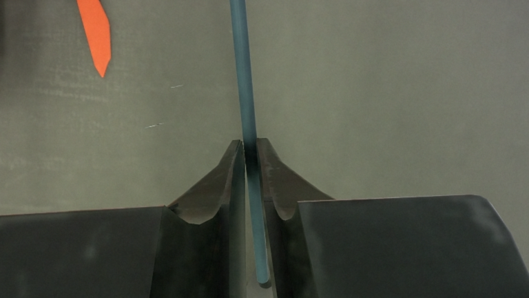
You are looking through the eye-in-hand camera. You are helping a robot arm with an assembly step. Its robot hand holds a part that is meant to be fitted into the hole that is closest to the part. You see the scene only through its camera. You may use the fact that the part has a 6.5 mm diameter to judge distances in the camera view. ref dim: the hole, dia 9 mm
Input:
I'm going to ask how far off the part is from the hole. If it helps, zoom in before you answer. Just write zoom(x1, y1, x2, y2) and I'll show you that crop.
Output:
zoom(220, 198, 320, 298)
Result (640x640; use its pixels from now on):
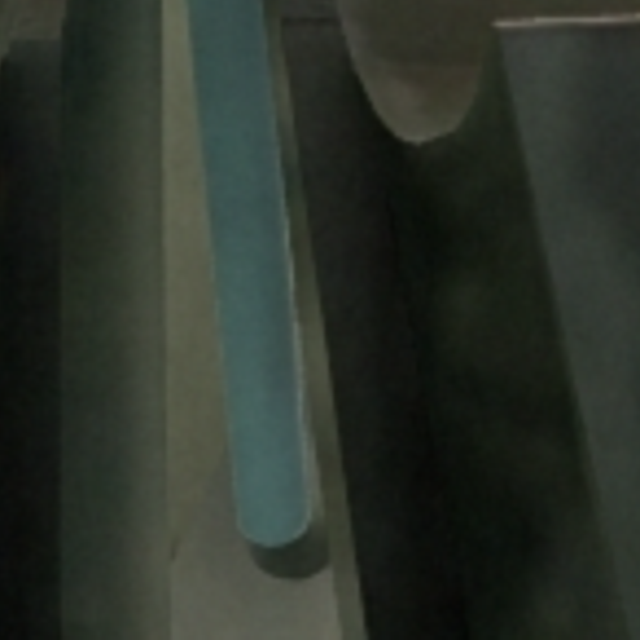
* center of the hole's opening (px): (293, 535)
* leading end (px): (274, 521)
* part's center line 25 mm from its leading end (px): (256, 328)
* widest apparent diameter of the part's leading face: 73 px
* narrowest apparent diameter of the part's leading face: 62 px
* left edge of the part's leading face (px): (237, 524)
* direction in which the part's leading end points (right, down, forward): [0.06, 0.85, 0.52]
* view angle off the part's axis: 37.3 deg
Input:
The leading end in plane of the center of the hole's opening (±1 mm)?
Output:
no
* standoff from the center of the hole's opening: 6 mm
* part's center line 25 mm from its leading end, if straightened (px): (259, 343)
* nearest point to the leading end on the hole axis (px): (290, 496)
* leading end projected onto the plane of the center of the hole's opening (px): (277, 560)
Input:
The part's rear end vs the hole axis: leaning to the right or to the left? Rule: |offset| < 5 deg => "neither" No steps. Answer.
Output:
neither
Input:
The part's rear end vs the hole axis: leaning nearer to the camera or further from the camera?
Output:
further
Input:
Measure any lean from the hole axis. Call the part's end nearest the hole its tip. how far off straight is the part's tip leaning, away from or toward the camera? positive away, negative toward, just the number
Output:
-3.7°
